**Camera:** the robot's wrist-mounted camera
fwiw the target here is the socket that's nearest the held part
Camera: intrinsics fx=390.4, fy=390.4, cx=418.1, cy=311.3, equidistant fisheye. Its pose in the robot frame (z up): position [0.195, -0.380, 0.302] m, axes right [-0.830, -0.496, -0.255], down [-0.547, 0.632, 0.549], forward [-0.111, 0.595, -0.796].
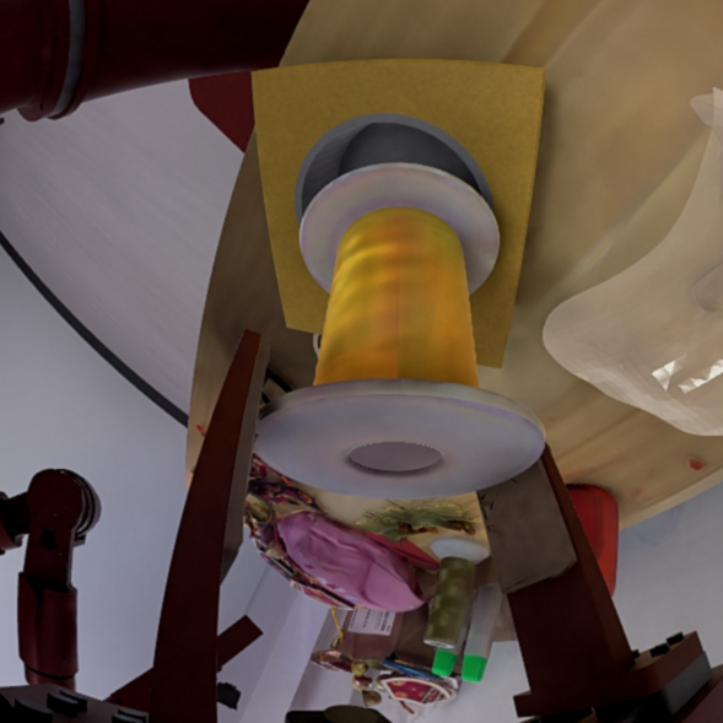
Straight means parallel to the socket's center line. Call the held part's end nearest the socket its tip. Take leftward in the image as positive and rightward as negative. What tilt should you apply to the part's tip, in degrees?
-15°
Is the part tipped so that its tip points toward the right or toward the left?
Its tip points toward the left.
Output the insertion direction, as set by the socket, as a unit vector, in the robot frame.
[0.00, 0.00, -1.00]
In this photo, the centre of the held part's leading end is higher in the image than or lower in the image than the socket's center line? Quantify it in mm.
lower, 3 mm
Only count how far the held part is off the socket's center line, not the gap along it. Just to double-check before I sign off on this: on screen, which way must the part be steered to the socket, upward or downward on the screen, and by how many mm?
Upward, 3 mm
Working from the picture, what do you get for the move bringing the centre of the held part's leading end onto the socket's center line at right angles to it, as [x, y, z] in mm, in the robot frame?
[9.4, 1.8, 0.0]
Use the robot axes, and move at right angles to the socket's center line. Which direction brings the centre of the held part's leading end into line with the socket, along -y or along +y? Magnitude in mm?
+y, 2 mm
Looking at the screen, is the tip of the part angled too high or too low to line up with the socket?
Too high
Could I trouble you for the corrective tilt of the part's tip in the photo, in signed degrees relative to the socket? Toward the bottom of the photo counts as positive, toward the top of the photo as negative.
+15°
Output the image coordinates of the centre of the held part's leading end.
[399, 248]
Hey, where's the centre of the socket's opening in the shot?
[387, 218]
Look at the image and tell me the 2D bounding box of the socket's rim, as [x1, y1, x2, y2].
[301, 122, 485, 299]
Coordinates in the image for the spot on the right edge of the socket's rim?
[485, 228]
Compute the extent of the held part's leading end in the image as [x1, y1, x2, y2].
[300, 160, 498, 311]
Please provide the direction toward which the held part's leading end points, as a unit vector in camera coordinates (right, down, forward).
[-0.01, -0.76, 0.65]
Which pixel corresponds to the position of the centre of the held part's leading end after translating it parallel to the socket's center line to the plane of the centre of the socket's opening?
[412, 229]
